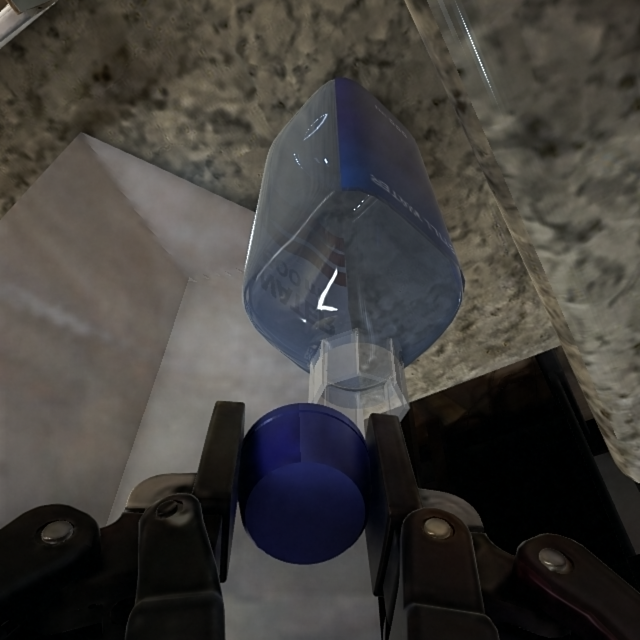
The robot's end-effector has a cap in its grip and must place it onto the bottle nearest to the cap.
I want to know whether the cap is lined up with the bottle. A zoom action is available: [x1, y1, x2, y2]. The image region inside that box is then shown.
[140, 280, 460, 600]
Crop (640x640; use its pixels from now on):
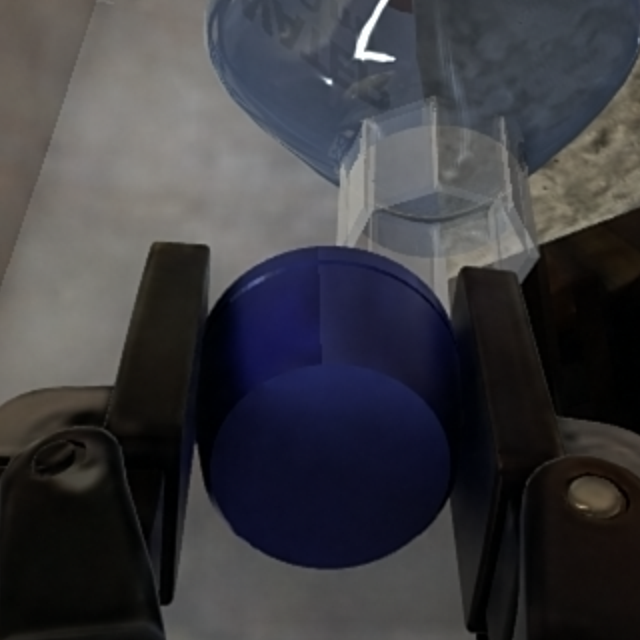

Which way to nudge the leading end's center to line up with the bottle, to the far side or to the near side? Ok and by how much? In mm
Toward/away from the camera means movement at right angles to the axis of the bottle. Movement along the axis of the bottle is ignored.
near side, 3 mm

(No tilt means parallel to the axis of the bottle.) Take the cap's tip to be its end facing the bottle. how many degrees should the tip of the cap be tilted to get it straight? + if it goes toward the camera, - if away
+20.6°

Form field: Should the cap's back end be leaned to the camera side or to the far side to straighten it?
The back end should be leaned 20.6° to the far side.

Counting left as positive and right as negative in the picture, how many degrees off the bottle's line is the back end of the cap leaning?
-3.5°

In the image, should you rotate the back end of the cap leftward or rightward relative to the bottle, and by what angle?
Leftward, 3.5°

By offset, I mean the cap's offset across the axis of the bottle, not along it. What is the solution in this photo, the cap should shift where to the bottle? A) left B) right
B
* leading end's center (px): [327, 360]
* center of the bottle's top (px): [438, 257]
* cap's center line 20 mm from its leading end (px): [330, 461]
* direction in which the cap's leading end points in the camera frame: [-0.04, -0.30, 0.95]
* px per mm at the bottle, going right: 7.7
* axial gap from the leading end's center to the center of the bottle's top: 14 mm
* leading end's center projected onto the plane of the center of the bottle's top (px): [332, 271]
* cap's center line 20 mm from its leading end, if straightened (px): [320, 509]
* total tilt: 20.9 deg
